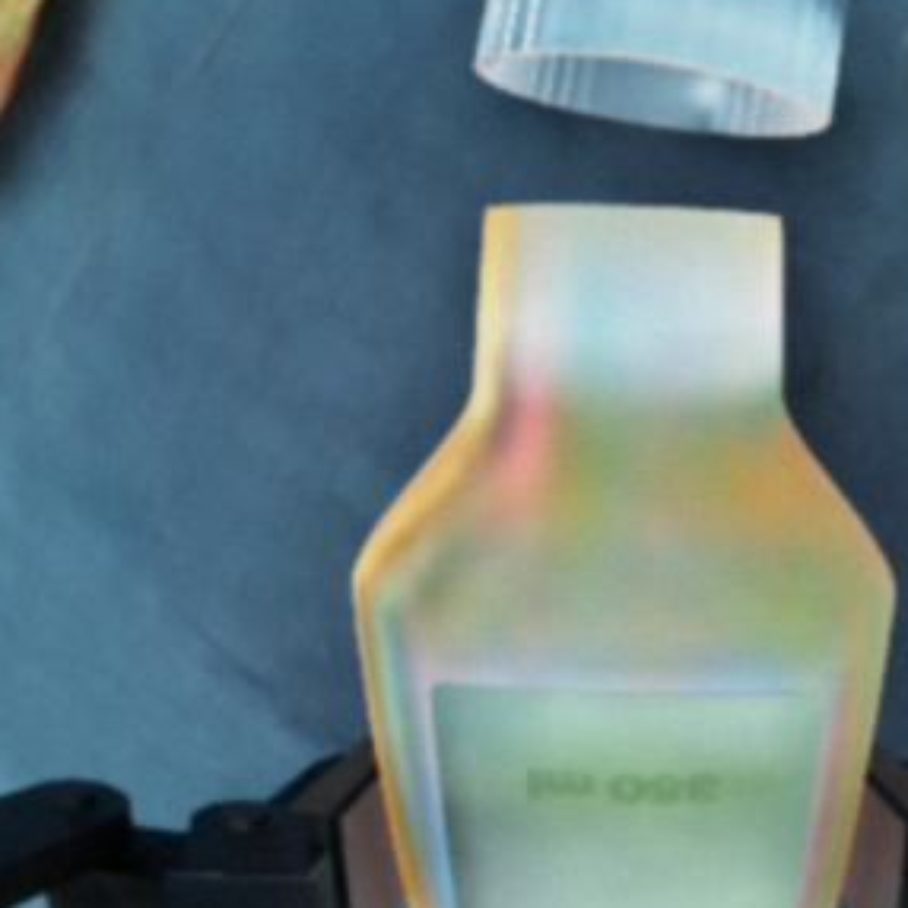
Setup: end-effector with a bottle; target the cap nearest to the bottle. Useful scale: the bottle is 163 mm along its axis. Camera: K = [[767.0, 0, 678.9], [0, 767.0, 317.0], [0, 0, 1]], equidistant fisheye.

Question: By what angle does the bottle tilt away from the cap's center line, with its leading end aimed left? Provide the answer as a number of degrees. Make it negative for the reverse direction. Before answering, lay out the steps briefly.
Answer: Leading end at (633, 212)
50 mm back along its center line: (623, 623)
If it were straight, that would be at (574, 618)
The difference has a component of 48.6 px right
At about 8.03 px/mm, that's 48.6 / 8.03 = 6.1 mm
Its tail end leans asin(6.1 / 50) = 7° that way, so its leading end points left
=> 7
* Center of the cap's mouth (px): (651, 98)
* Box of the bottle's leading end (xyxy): [485, 204, 781, 220]
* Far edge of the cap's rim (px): (647, 123)
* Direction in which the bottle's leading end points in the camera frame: [0.04, -1.00, -0.09]
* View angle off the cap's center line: 79°
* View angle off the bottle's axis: 88°
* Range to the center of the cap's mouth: 8.8 cm
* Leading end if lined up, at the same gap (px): (633, 212)
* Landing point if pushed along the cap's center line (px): (652, 98)
